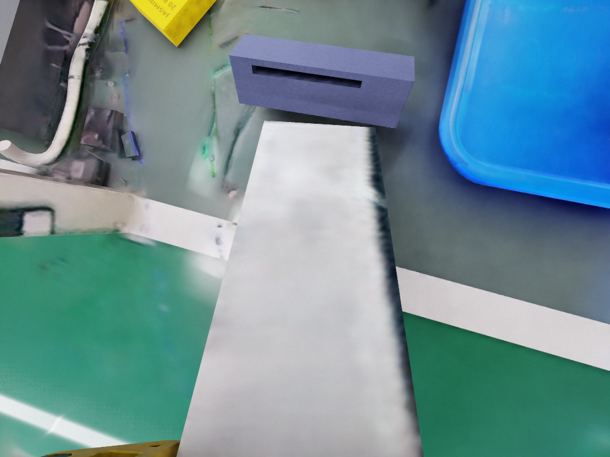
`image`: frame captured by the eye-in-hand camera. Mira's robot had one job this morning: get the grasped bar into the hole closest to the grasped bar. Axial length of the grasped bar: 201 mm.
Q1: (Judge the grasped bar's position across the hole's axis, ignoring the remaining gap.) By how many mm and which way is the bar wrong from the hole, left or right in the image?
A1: 21.0 mm right
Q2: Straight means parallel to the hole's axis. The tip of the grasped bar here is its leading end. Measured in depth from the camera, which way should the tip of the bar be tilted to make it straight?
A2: Toward the camera
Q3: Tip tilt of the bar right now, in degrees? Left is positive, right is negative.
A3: +8°
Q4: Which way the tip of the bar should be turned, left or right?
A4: It should be turned to the right.
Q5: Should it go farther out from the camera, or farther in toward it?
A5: Farther in toward the camera, 13.6 mm.
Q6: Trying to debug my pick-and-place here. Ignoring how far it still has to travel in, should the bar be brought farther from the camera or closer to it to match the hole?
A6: Closer
